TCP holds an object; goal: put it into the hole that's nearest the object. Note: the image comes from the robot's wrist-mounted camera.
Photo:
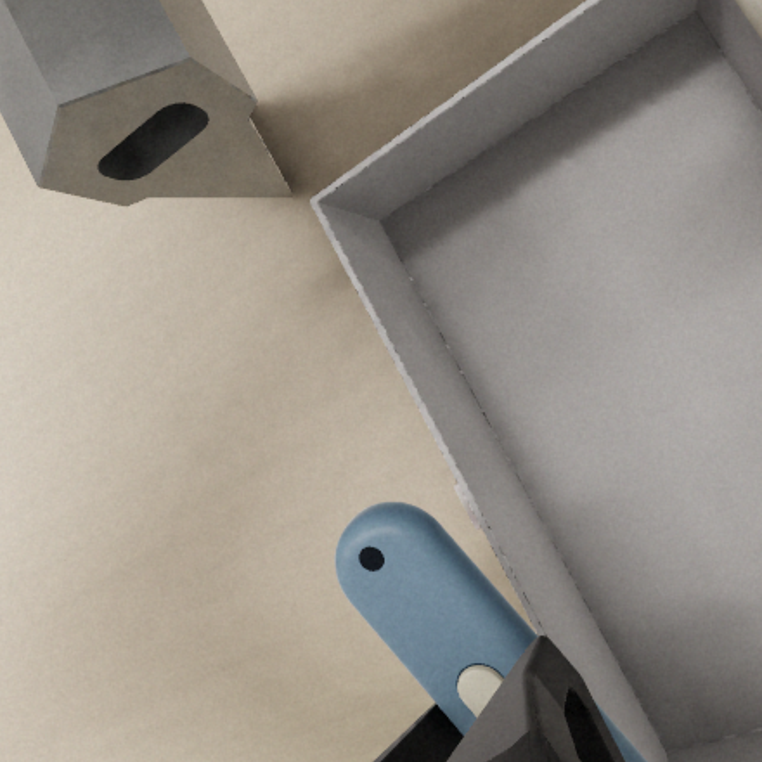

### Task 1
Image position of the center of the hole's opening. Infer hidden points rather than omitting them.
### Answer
(154, 143)

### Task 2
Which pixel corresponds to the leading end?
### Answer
(355, 516)

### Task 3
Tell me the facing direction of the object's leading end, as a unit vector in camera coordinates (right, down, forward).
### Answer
[-0.66, -0.75, 0.03]

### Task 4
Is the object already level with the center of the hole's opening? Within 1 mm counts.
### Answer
no

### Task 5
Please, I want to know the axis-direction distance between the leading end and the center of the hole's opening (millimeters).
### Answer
121

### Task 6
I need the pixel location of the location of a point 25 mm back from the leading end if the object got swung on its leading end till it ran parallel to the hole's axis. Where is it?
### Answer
(403, 607)

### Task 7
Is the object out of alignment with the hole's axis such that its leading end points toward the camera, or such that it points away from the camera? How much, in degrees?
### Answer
2 degrees toward

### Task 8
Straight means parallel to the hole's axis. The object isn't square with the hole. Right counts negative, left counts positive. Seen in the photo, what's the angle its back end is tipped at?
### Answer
-12°

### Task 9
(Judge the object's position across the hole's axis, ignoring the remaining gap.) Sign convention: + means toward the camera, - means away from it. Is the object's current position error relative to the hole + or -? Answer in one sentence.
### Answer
The error is +.

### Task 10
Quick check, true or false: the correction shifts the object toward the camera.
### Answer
False
